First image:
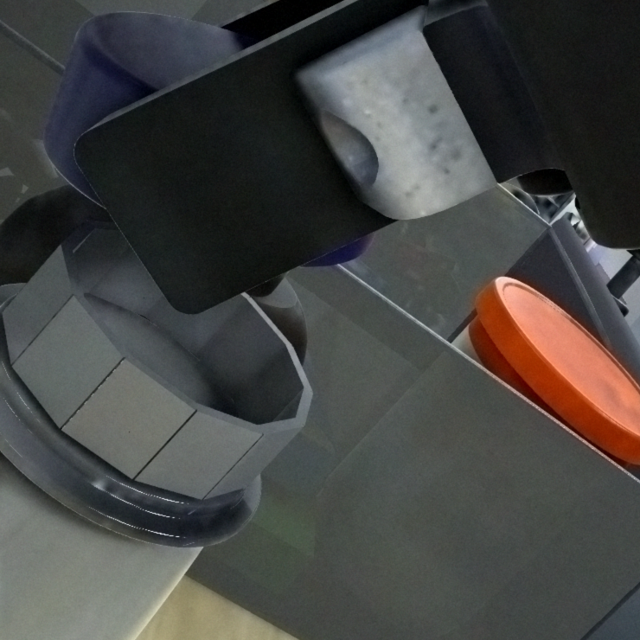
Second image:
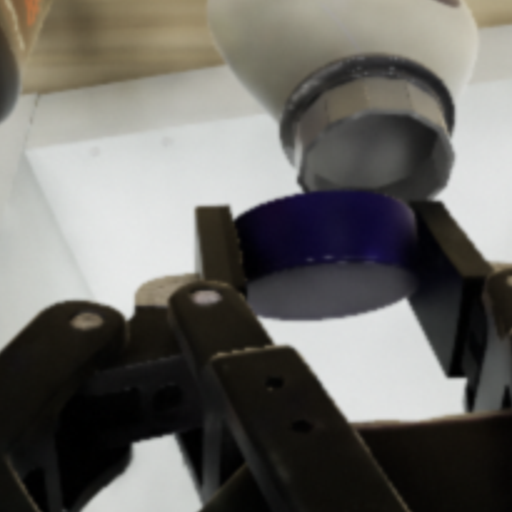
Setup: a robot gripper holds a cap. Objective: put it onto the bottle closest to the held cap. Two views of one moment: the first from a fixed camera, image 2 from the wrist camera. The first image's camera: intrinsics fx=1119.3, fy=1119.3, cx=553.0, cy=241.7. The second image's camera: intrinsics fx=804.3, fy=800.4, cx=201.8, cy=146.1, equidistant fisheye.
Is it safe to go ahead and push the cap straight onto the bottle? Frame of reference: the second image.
No. Tilt the cap's tail end 20° nearer to the camera, pivoting on its leading end. Move the cap 14.0 mm to the right and 4.6 mm nearer to the camera. Then push it straight on.
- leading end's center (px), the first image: (216, 184)
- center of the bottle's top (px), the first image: (196, 322)
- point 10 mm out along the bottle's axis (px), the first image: (250, 261)
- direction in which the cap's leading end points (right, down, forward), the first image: [-0.40, 0.86, 0.31]
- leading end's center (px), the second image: (319, 230)
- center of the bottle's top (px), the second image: (377, 170)
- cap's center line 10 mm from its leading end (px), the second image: (324, 275)
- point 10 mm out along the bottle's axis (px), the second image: (383, 203)
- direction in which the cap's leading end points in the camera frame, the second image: [-0.03, -0.87, 0.48]
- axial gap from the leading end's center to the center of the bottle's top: 10.5 mm
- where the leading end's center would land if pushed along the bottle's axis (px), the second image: (315, 195)
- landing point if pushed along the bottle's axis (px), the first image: (163, 245)
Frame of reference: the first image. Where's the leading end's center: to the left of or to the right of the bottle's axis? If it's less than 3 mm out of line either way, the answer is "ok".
left
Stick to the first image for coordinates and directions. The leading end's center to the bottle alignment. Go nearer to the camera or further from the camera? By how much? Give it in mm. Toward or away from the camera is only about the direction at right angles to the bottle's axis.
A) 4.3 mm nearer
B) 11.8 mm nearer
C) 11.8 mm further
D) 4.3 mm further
B
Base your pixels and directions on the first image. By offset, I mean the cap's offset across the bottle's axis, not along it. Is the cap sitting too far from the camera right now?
Yes
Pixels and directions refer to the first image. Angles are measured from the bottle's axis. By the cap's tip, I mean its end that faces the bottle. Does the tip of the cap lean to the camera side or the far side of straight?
It leans to the far side, by 5°.
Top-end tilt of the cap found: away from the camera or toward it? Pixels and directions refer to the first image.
The top end is tilted 5° toward the camera.
